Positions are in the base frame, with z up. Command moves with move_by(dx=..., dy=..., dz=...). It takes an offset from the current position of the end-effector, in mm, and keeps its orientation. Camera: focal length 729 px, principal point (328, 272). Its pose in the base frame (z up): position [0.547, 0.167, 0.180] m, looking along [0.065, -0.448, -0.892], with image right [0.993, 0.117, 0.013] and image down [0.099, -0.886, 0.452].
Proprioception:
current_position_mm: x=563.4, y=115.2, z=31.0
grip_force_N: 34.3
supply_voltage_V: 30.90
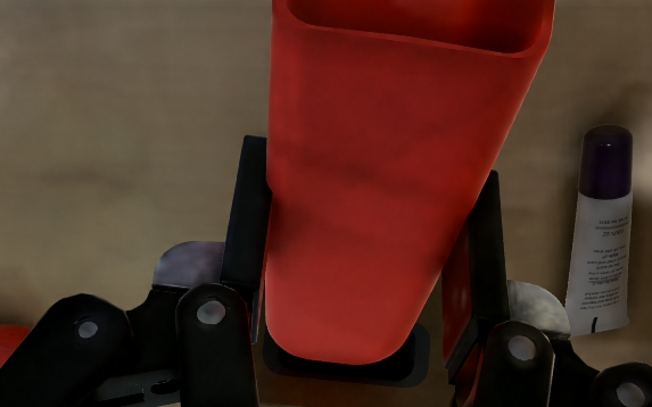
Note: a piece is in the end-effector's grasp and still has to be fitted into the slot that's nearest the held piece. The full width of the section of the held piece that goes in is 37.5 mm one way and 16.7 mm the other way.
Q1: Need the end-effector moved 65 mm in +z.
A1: move_by(dx=0.0, dy=0.0, dz=65.0)
